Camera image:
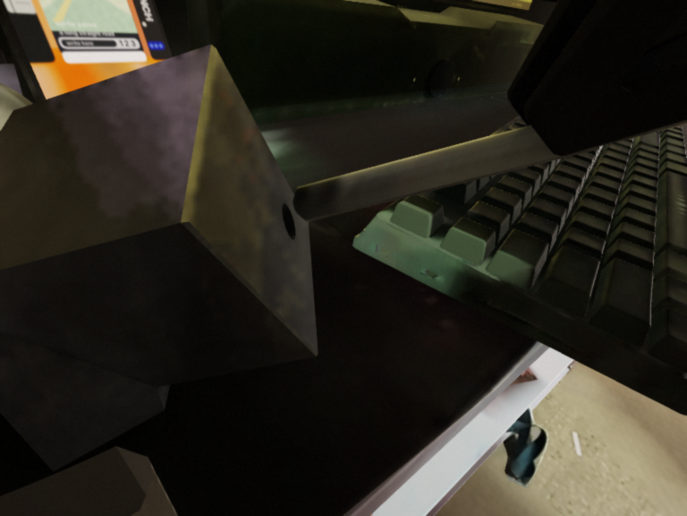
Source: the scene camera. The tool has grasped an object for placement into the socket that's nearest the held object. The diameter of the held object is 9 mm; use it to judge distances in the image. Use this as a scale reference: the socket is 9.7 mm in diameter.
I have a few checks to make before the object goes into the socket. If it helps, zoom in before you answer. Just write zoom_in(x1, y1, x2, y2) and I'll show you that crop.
zoom_in(250, 140, 430, 320)
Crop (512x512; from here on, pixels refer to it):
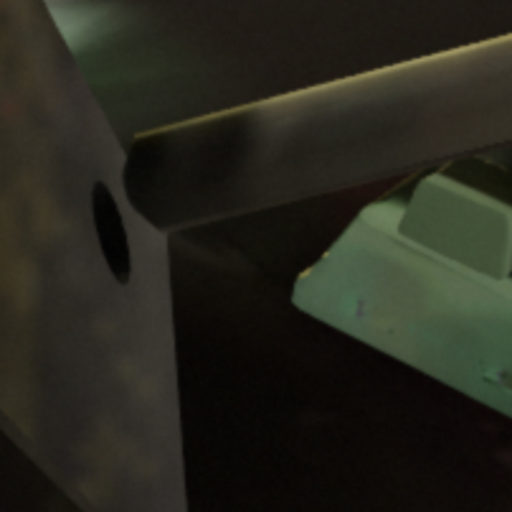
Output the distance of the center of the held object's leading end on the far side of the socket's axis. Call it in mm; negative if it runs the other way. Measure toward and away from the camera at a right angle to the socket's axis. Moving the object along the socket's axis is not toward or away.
-1
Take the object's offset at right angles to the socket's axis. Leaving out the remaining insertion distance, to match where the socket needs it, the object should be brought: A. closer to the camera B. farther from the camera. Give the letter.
B
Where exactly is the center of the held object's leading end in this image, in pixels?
(130, 189)
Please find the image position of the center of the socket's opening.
(112, 233)
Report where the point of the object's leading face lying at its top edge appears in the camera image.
(118, 145)
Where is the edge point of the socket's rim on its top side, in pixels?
(97, 180)
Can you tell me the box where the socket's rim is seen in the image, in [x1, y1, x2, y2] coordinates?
[92, 181, 130, 284]
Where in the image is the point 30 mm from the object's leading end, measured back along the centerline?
(460, 103)
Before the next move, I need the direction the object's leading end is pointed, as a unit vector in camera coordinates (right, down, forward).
[-0.96, 0.22, 0.15]
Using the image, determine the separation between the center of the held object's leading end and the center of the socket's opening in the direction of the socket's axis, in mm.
3 mm
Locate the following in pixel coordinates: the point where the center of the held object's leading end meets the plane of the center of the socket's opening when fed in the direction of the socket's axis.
(98, 197)
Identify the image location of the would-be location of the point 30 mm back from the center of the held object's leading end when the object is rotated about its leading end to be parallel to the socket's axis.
(460, 104)
